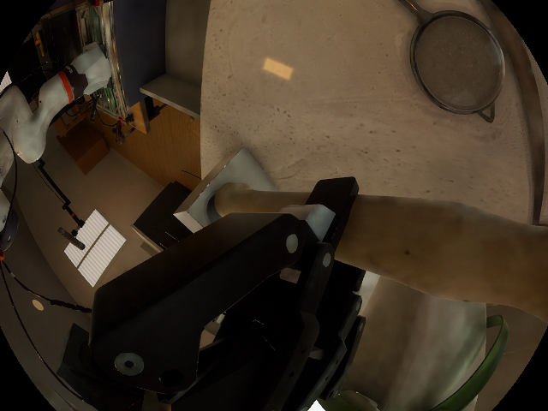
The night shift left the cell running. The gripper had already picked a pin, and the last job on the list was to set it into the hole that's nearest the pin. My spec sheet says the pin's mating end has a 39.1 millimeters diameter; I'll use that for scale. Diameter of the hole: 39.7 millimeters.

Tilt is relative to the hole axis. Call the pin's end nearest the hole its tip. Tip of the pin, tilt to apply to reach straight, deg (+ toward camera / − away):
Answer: 9.8°
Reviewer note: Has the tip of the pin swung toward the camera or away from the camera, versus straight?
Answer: The tip has swung 9.8° away from the camera.
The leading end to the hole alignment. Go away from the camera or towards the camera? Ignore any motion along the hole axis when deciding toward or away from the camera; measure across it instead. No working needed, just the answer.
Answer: towards
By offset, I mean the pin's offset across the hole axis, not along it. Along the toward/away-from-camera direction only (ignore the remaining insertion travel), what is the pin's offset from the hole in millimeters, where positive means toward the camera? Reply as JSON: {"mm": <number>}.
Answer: {"mm": -8}
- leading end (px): (230,200)
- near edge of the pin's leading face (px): (213,203)
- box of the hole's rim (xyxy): [206, 192, 239, 229]
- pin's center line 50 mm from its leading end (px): (255,206)
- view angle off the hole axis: 30.4°
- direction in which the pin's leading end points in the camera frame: [-0.59, -0.12, 0.80]
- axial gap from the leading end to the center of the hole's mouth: 6 mm
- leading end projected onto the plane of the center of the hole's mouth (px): (227,201)
